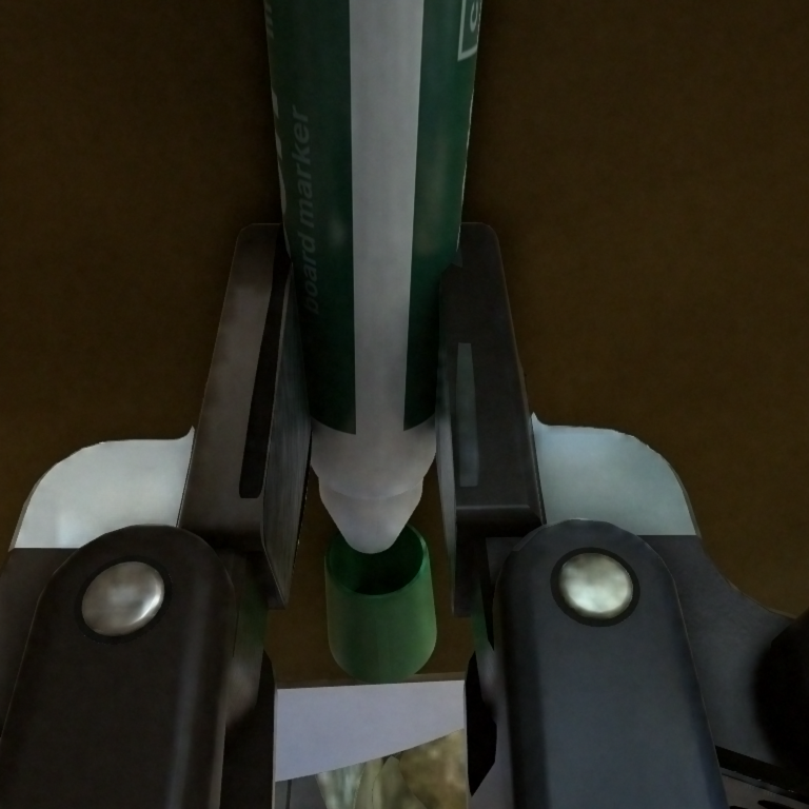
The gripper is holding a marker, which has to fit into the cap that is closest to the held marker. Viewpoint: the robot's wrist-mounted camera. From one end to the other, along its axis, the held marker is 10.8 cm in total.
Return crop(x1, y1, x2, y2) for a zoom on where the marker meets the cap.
crop(110, 339, 580, 809)
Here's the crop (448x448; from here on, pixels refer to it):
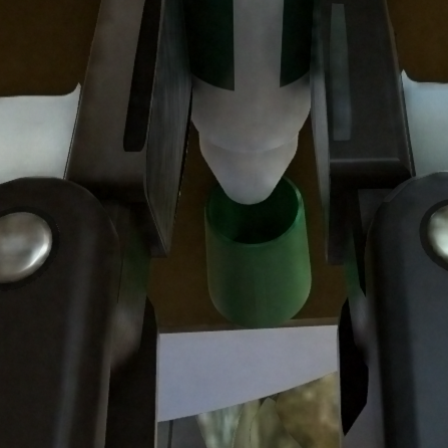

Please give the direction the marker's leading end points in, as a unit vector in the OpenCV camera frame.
[-0.04, 0.76, 0.65]

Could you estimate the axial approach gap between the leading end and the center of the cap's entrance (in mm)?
5.4

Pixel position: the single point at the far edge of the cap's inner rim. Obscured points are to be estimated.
(251, 170)

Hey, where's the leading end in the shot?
(248, 183)

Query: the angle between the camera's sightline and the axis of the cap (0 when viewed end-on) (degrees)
37

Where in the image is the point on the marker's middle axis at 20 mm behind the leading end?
(249, 91)

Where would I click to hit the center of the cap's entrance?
(253, 205)

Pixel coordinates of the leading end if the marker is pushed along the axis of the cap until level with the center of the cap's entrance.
(250, 204)

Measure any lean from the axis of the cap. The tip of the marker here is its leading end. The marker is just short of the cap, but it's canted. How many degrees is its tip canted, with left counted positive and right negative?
+3°

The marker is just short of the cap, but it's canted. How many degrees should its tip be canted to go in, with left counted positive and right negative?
-3°

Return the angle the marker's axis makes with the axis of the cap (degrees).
3
